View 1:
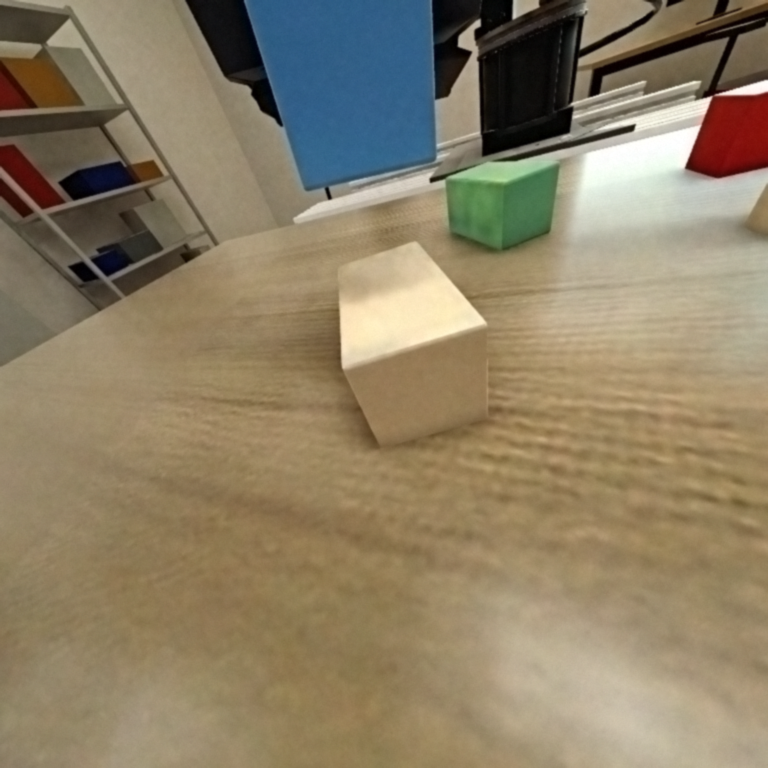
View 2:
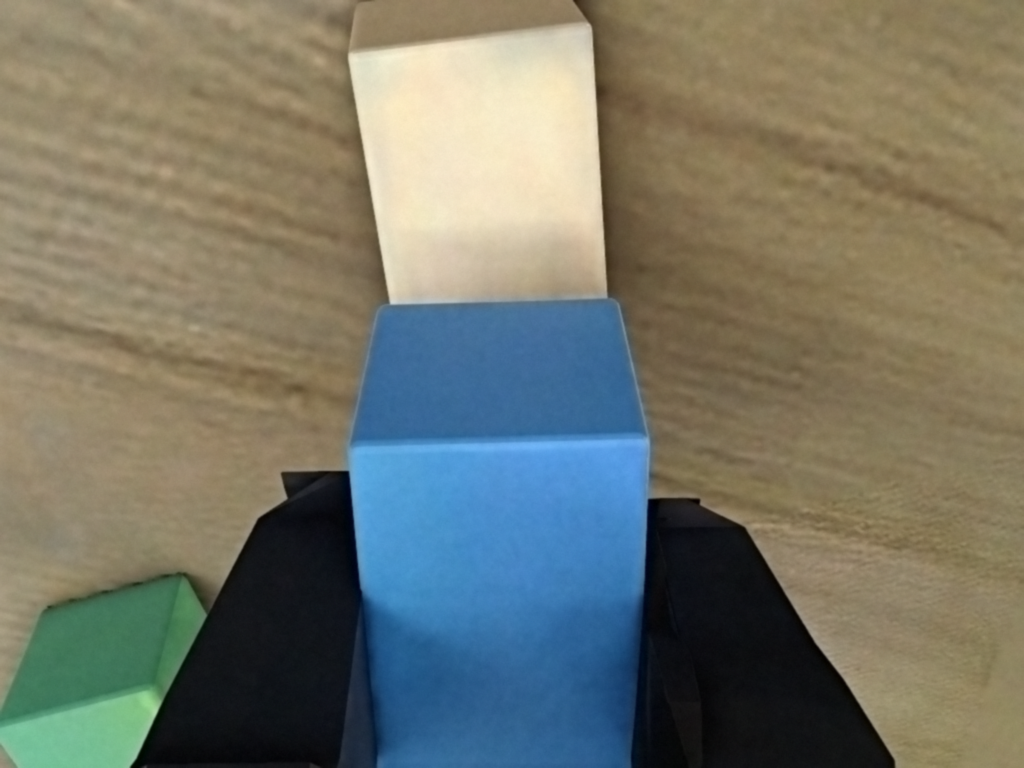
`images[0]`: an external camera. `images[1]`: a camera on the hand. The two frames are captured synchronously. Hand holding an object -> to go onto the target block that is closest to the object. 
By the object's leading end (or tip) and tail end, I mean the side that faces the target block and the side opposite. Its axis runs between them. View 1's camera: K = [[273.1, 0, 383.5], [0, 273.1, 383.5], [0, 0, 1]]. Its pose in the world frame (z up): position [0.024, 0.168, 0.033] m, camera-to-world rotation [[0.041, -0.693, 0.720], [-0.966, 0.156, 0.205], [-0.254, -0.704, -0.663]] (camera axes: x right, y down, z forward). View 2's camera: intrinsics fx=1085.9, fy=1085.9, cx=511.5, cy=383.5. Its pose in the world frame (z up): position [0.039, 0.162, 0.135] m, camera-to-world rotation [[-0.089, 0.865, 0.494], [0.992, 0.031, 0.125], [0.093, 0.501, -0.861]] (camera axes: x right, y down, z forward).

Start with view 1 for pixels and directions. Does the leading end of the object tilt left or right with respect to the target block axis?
left
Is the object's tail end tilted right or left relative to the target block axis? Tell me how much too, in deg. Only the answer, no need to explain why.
right, 5°
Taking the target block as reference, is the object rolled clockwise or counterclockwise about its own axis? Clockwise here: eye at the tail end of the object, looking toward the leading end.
clockwise
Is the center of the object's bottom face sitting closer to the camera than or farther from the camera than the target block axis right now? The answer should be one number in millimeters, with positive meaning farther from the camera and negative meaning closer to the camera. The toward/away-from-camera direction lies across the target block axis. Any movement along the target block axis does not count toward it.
+21.7
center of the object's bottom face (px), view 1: (365, 165)
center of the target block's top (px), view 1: (389, 285)
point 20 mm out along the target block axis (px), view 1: (367, 201)
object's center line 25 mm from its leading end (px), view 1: (339, 15)
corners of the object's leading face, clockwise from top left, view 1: (296, 194), (326, 166), (405, 148), (438, 162)
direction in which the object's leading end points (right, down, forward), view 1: [0.18, 0.72, 0.67]
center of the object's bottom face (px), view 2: (506, 510)
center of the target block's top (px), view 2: (496, 266)
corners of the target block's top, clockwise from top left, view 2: (343, 50), (594, 20), (618, 440), (415, 467)
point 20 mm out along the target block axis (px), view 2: (509, 336)
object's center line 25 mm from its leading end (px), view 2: (508, 655)
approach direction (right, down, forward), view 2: [-0.09, -0.50, 0.86]
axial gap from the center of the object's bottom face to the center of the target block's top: 24.7 mm
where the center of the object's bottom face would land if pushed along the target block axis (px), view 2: (490, 406)
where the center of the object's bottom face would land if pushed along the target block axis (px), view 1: (388, 257)
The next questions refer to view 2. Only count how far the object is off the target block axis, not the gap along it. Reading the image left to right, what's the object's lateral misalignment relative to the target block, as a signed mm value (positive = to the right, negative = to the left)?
-3.9 mm
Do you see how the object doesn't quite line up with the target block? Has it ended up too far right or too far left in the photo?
It's ended up too far left.
